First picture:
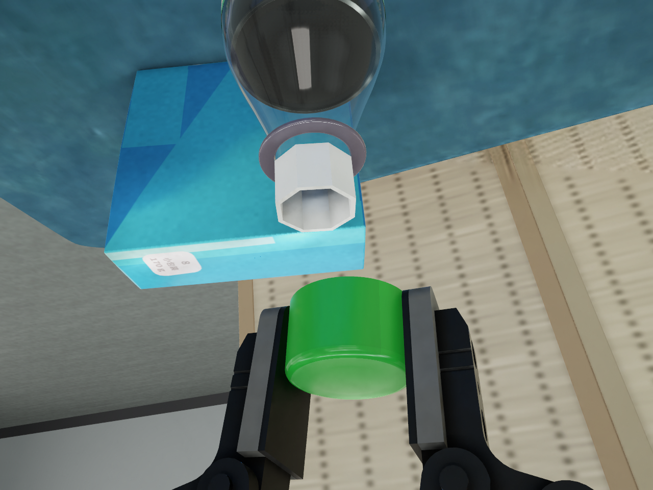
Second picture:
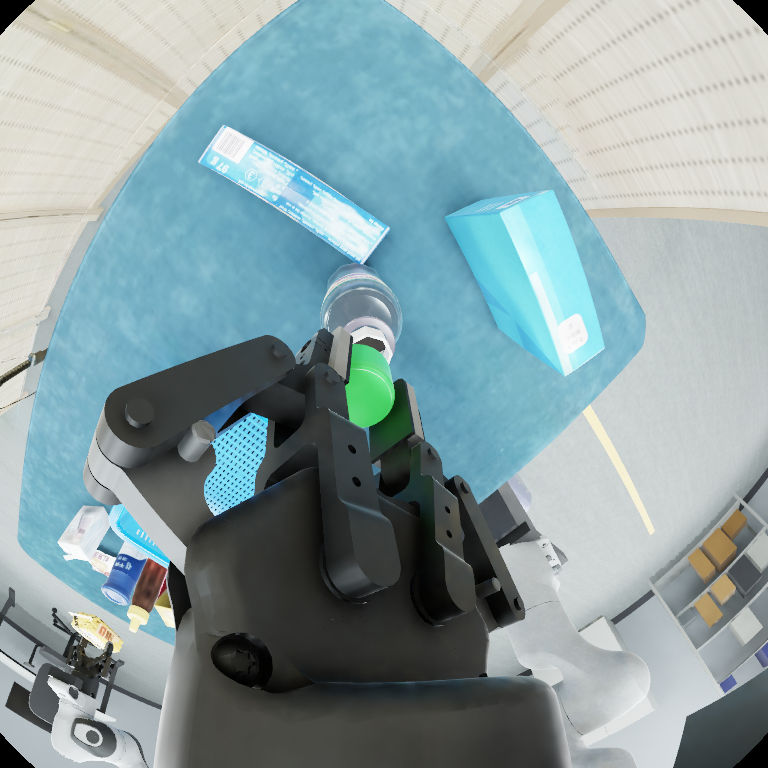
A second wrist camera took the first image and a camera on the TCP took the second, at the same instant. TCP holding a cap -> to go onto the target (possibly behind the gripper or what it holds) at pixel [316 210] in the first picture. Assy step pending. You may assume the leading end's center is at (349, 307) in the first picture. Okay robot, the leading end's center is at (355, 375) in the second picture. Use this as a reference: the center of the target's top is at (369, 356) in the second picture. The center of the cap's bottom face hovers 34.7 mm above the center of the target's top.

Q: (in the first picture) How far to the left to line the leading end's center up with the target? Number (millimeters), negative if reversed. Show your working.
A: Leading end at (349, 307), target at (316, 210)
Gap along the axis ≈ 34.7 mm
Pushed straight on, it lands at (339, 197)
Its miss has a component of 24.1 px to the right
Scale that way ≈ 3.4 px/mm
Offset = 24.1 / 3.4 = 7.1 mm
Final answer: +7.1

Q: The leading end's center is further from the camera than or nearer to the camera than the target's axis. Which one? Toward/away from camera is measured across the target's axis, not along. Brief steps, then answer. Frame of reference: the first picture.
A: The first picture: leading end at (349, 307), target at (316, 210)
The second picture: leading end at (355, 375), target at (369, 356)
Let g be the gap along the axis, d the offset away from the first picture's camera, and s the offset to the right in the first picture
s ≈ 7.1 mm
In the first picture it looks 25.3 mm out along the axis: 0.82 g + 0.57 d - 0.02 s = 25.3
In the second picture it looks -7.4 mm across the axis (right is positive): 0.95 d - 0.31 s = -7.4
Solving: g = 34.8 mm, d = -5.5 mm
Final answer: nearer

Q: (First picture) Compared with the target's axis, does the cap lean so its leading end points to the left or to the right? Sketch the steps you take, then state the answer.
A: Leading end at (349, 307)
10 mm back along its center line: (349, 344)
If it were straight, that would be at (353, 345)
The difference has a component of 3.6 px to the left
At about 4.09 px/mm, that's 3.6 / 4.09 = 0.9 mm
Its tail end leans asin(0.9 / 10) = 5° that way, so its leading end points to the right
Final answer: right

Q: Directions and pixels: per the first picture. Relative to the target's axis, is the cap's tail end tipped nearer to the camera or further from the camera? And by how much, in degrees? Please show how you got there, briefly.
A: If it were straight, the cap would be seen about 66° from end-on
It's seen about 62° from end-on
Its tail end leans 66 - 62 = 4° nearer to the camera, so its leading end points further from the camera
Final answer: nearer, 4°
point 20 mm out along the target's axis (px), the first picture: (320, 269)
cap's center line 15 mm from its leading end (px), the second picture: (356, 394)
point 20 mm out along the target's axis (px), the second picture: (372, 370)
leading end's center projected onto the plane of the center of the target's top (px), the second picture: (353, 350)

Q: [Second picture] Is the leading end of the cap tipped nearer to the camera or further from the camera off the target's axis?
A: nearer

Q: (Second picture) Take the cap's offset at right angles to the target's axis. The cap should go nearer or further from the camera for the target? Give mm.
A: Further, 4.6 mm.
